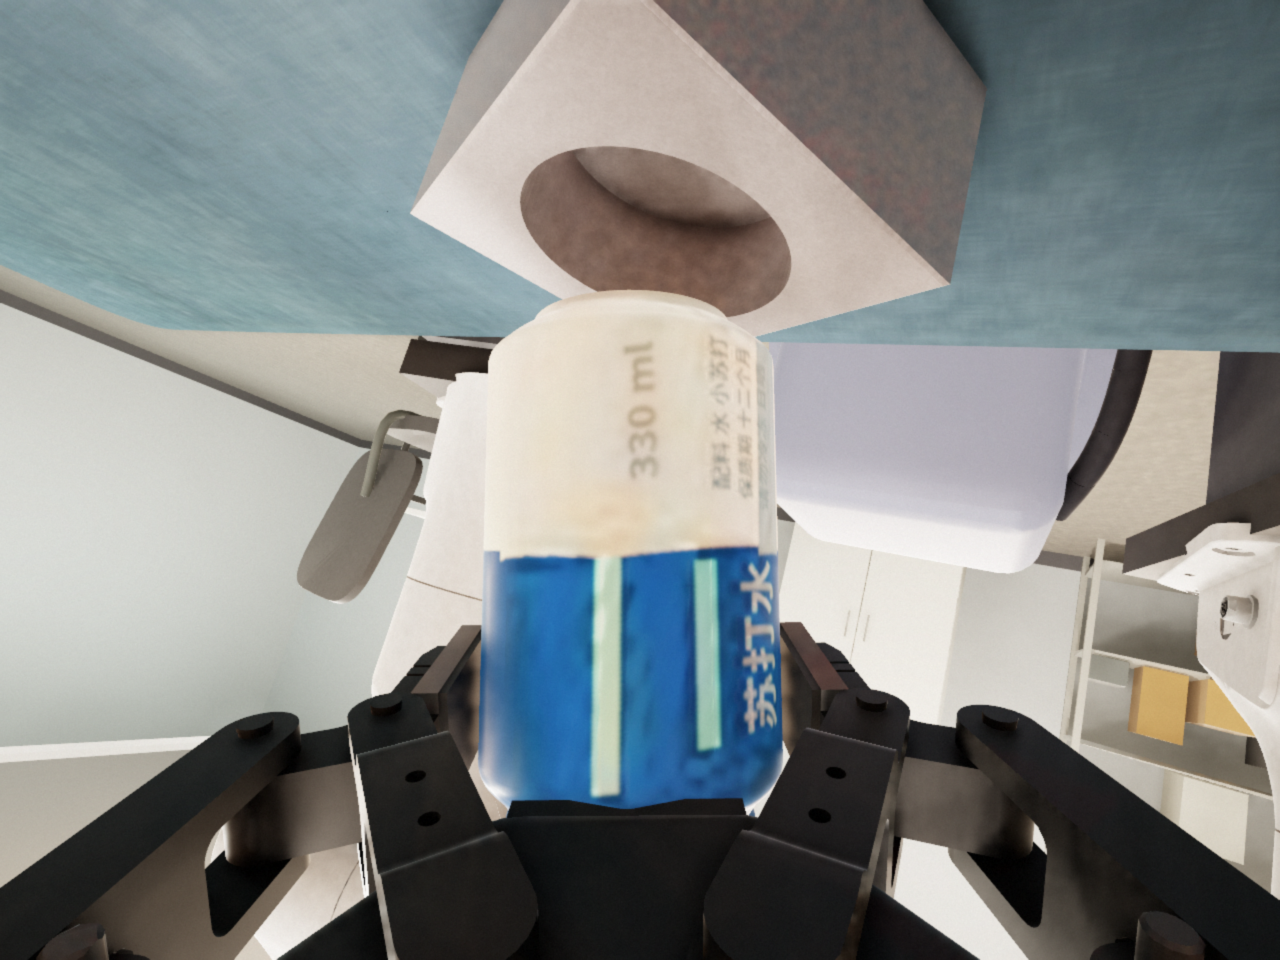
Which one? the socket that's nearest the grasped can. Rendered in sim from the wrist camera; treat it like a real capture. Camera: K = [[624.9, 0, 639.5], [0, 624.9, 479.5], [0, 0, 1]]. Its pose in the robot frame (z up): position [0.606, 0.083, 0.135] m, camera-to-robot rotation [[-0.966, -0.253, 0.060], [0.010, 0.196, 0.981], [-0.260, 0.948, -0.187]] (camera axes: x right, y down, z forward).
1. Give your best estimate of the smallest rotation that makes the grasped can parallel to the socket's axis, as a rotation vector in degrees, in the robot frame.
[5, 15, 0]

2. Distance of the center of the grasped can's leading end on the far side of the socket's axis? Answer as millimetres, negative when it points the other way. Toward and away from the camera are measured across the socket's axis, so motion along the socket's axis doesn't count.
0.5

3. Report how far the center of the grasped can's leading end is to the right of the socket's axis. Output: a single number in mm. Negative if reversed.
0.2

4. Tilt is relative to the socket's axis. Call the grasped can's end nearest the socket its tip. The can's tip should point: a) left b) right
b

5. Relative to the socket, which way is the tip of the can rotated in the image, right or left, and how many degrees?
Left, 16 degrees

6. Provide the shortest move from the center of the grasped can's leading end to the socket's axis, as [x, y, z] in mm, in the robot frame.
[0.1, -0.5, 0.0]

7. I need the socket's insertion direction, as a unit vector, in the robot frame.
[0.00, 0.00, -1.00]

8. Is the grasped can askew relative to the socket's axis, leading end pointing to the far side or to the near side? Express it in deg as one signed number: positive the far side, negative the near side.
-3

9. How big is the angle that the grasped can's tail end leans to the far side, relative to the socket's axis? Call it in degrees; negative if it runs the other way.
3

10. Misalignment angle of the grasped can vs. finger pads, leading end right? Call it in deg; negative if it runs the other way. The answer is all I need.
0
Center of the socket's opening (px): [653, 249]
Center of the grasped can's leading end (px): [631, 329]
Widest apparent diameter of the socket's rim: 280 px
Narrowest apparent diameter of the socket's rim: 154 px
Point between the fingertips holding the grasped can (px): [632, 663]
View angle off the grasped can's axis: 70 degrees
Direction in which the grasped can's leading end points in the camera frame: [0.00, -0.99, 0.11]
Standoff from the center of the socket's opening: 21.4 mm
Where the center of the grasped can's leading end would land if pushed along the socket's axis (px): [654, 250]
